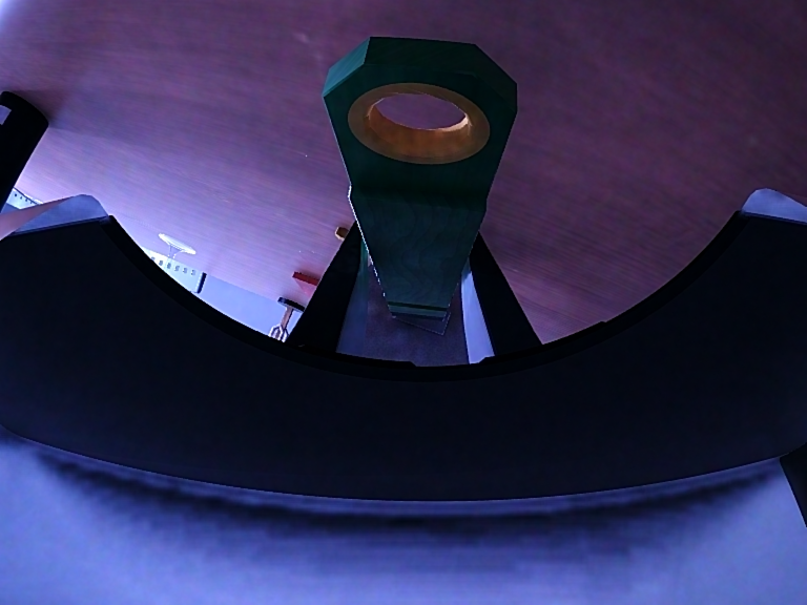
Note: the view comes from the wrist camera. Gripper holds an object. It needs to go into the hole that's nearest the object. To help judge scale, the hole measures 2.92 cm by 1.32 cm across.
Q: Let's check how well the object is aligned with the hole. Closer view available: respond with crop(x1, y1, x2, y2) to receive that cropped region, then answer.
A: crop(320, 200, 490, 370)
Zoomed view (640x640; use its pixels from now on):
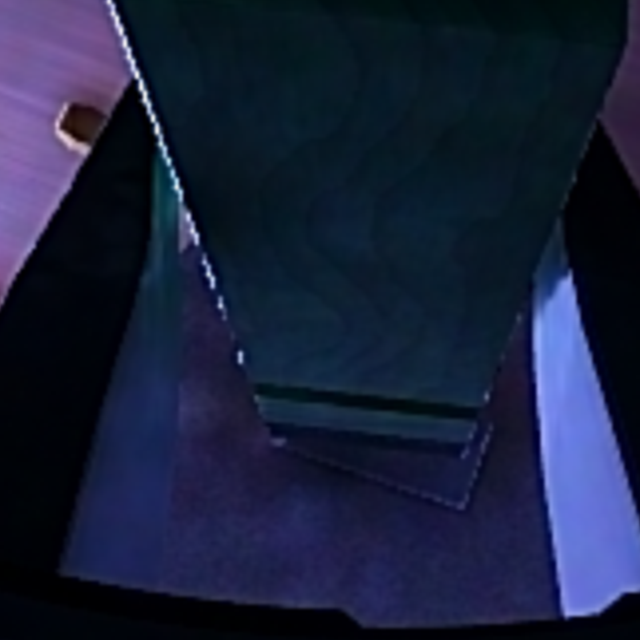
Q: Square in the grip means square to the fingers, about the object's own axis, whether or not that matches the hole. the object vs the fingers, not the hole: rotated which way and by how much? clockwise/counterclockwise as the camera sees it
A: clockwise, 6.0°
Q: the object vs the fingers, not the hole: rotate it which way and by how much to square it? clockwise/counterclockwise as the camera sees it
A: counterclockwise, 6.0°
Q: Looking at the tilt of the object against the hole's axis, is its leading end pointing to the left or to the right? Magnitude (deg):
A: Right, 0.4°
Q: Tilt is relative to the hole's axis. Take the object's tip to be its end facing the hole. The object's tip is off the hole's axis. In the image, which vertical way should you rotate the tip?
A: Down
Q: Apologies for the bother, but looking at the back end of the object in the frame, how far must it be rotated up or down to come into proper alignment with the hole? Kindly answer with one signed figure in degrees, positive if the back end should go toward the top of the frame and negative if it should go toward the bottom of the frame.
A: +2.7°
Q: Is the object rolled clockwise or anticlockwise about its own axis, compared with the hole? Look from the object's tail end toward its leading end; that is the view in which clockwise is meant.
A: Anticlockwise
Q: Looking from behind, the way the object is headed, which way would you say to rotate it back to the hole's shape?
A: Clockwise.
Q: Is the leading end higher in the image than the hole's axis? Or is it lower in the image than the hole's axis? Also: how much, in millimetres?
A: Higher, 4 mm
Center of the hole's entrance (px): (382, 434)
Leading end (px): (370, 406)
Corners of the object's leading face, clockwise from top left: (278, 355), (472, 376), (463, 458), (268, 436)
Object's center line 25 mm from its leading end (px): (371, 371)
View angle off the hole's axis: 12.1°
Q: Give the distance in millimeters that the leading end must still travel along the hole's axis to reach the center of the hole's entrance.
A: Hard to tell when looking along the axis: about 0 to 13 mm. A side view would help.
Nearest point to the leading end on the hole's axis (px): (382, 432)
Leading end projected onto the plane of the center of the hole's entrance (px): (370, 408)
